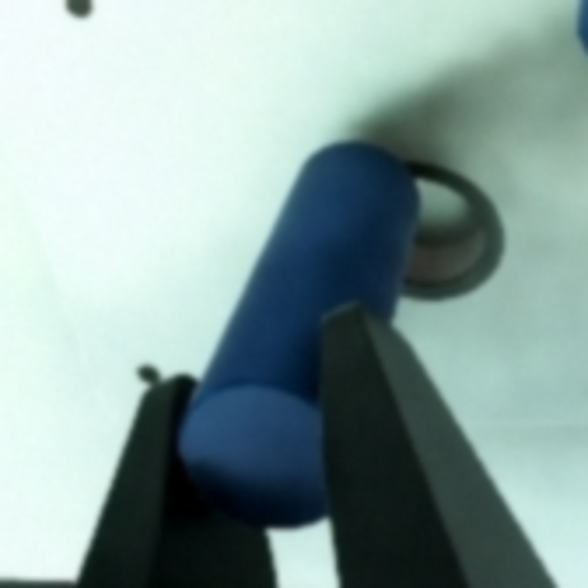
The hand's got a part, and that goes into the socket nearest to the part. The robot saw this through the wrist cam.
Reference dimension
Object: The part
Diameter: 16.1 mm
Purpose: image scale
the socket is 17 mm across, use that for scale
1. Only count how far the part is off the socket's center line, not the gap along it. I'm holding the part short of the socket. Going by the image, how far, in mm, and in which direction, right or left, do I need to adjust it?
9 mm, right
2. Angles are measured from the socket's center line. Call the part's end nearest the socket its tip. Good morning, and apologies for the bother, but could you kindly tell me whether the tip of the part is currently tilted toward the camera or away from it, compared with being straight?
Away
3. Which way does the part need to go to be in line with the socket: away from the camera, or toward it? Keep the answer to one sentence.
It needs to go away from the camera.
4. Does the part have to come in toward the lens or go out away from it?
out
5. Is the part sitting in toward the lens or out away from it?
in
